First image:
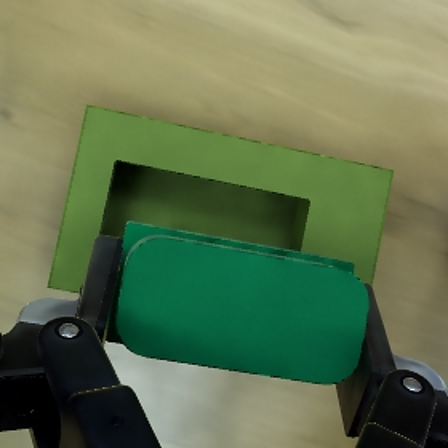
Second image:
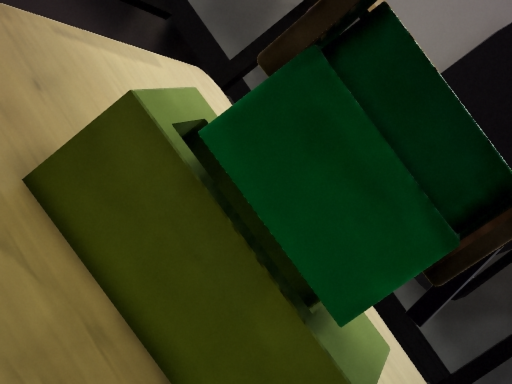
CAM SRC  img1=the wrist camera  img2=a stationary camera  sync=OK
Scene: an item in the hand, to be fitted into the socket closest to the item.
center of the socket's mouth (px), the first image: [204, 231]
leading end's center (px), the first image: [216, 286]
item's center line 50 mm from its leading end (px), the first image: [240, 307]
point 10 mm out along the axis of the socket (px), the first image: [206, 233]
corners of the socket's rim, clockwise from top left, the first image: [114, 159], [310, 199], [291, 300], [92, 263]
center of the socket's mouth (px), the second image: [256, 211]
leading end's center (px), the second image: [278, 222]
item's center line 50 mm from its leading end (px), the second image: [428, 112]
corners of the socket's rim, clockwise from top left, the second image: [171, 123], [205, 118], [333, 291], [314, 316]
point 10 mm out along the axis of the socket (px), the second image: [283, 191]
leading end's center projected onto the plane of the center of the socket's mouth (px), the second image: [257, 238]
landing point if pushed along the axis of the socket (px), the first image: [213, 283]
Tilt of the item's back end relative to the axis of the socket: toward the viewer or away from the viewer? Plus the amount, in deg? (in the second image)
away, 2°
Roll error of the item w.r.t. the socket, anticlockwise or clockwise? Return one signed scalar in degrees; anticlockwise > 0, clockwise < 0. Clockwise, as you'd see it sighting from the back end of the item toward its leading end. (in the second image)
1
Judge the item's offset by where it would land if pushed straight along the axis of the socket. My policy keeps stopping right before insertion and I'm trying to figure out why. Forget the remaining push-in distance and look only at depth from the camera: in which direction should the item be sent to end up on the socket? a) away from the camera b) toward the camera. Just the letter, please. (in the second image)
a
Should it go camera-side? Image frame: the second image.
No.
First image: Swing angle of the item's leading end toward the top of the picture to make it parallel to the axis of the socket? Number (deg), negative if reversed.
2
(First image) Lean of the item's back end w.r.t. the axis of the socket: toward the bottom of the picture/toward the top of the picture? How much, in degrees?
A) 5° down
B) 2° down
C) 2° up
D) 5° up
C
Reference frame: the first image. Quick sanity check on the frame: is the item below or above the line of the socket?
Below
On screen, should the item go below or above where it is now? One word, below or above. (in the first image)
above
